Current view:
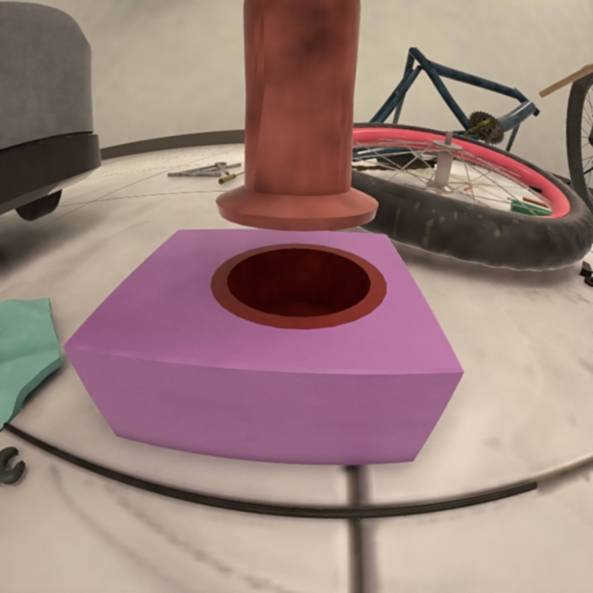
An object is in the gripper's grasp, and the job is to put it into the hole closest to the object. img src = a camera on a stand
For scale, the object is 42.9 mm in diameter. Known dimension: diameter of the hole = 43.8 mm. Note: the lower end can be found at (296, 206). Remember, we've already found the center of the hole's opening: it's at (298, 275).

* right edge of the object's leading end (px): (374, 210)
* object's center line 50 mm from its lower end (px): (301, 24)
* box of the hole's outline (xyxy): [227, 248, 370, 317]
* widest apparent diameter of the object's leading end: 158 px
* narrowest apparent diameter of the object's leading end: 40 px
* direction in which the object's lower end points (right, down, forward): [-0.02, 0.86, 0.52]
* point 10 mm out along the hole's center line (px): (299, 245)
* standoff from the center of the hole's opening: 22.1 mm
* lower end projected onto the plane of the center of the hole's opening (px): (295, 278)
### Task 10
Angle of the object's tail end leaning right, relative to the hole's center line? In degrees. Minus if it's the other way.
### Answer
0
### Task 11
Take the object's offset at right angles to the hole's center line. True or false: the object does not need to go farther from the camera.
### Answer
False
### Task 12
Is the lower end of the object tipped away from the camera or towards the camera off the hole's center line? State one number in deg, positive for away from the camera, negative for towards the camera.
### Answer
0
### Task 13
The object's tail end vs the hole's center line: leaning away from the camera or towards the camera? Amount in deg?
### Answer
0°
